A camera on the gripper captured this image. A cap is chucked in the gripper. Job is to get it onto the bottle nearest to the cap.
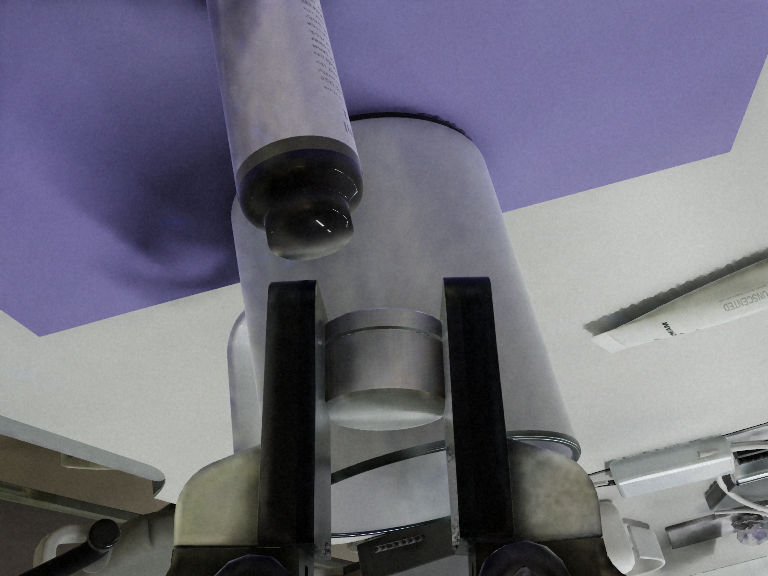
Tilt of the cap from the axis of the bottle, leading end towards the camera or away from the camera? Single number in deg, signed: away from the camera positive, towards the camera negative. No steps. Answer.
0
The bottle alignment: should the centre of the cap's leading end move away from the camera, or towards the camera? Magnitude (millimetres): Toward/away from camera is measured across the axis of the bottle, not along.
Away, 4.2 mm
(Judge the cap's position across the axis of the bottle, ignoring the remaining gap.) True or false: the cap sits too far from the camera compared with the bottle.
False
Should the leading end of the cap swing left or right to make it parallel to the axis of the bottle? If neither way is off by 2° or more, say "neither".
Left
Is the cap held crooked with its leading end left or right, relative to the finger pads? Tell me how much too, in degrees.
0°
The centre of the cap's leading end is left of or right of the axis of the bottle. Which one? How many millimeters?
Right, 8.7 mm
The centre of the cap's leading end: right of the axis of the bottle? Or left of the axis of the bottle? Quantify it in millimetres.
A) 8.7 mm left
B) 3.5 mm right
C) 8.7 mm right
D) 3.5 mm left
C
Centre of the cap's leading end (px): (382, 334)
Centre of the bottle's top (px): (311, 237)
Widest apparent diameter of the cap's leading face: 129 px
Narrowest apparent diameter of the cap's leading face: 53 px
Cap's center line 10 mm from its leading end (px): (384, 391)
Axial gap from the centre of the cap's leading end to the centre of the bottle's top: 24.1 mm
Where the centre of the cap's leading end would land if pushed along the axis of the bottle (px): (355, 215)
